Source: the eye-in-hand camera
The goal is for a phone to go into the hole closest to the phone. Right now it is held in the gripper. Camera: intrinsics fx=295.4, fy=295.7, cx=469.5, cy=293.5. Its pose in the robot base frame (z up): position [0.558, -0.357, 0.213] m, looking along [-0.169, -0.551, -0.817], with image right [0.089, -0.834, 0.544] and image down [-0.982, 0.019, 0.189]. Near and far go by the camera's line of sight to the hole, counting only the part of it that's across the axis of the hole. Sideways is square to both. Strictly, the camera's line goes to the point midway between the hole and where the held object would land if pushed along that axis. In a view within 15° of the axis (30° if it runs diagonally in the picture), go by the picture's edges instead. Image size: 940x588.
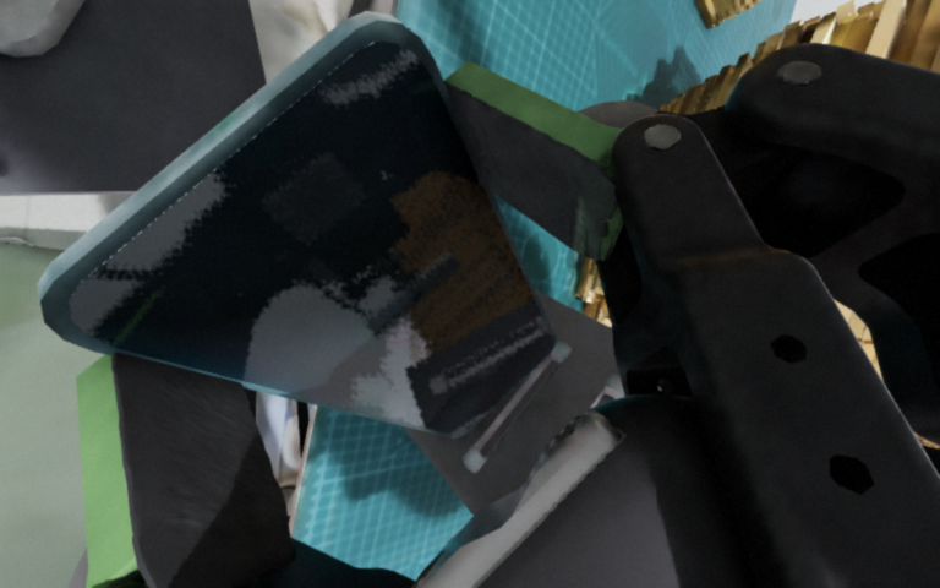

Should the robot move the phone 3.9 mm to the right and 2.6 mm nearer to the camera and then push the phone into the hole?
Not yet. Swing the phone's rear end 8° to the right and 4° further from the camera, pivoting on its leading end. Turn it 11° anticlockwise, as seen from its rear end. Then make that move, and push it straight in.

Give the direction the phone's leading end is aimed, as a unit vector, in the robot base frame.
[-0.57, -0.75, -0.34]

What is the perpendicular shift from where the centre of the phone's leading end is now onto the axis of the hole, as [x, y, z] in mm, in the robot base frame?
[0.7, -2.8, 3.7]

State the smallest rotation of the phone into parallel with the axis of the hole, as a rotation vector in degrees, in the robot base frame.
[2, 2, -9]

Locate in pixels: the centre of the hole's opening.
(520, 400)

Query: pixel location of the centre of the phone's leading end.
(506, 386)

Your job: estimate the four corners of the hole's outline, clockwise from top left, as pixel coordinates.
(551, 349), (564, 357), (483, 460), (472, 448)

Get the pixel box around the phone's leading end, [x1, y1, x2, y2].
[459, 342, 553, 434]

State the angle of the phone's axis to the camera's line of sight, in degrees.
21°

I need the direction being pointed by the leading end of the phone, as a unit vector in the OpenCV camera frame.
[0.39, 0.49, 0.78]

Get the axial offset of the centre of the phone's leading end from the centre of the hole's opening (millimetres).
23.6 mm

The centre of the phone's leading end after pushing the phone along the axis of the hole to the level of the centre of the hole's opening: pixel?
(513, 400)
